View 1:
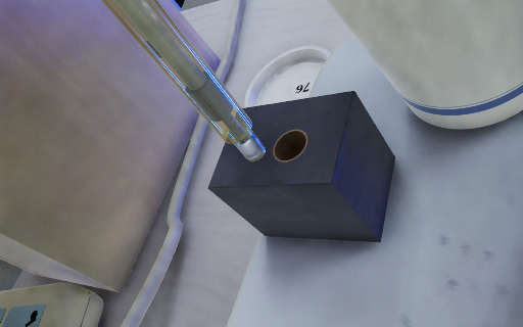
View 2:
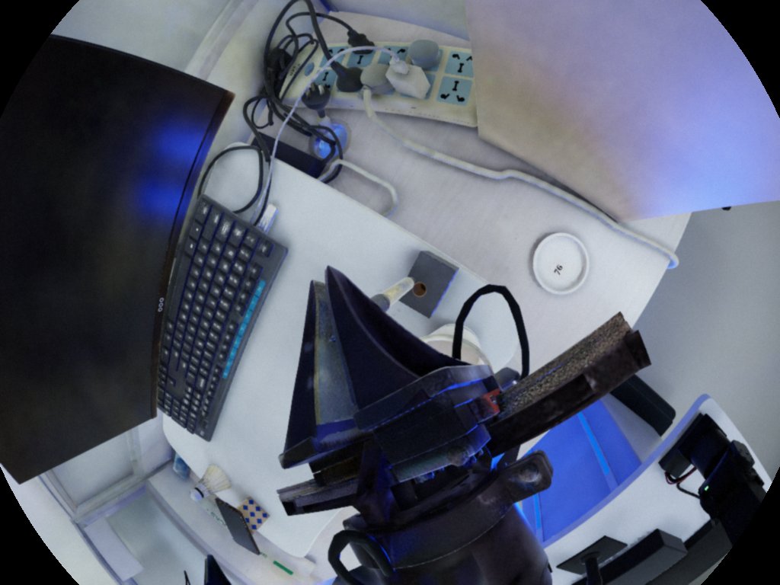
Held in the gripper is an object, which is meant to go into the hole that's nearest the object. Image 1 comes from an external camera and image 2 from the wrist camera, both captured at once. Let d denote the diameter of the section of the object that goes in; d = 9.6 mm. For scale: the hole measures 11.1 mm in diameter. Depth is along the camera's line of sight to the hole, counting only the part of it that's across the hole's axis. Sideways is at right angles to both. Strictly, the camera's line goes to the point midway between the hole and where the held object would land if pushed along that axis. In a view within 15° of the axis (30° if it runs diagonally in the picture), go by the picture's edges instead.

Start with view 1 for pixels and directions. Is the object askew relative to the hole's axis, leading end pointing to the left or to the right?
left
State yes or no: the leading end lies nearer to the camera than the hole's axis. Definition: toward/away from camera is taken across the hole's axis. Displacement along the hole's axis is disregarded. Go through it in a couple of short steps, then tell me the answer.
View 1: leading end at (256, 153), hole at (290, 145)
View 2: leading end at (411, 281), hole at (419, 289)
Let g be the gap along the axis, d the offset away from view 1's camera, and s the offset to the right in view 1
s ≈ -9.1 mm
In view 1 it looks 4.7 mm out along the axis: 0.74 g + 0.67 d + 0.03 s = 4.7
In view 2 it looks 2.1 mm out along the axis: 0.24 g - 0.95 d + 0.2 s = 2.1
Solving: g = 8.5 mm, d = -2.0 mm
So: yes
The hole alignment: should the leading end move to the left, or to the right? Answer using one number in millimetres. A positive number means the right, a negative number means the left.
9.1
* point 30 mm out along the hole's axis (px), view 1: (235, 82)
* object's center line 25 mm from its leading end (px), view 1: (209, 96)
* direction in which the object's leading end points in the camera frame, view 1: [0.48, 0.57, 0.67]
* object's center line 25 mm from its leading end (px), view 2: (403, 286)
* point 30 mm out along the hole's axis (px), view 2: (411, 294)
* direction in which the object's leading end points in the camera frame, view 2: [0.28, -0.19, 0.94]
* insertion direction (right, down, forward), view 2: [0.30, -0.14, 0.94]
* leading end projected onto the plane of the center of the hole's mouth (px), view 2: (413, 279)
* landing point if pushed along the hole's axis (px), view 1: (271, 168)
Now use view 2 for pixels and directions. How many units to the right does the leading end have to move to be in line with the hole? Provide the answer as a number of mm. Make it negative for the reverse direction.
5.1
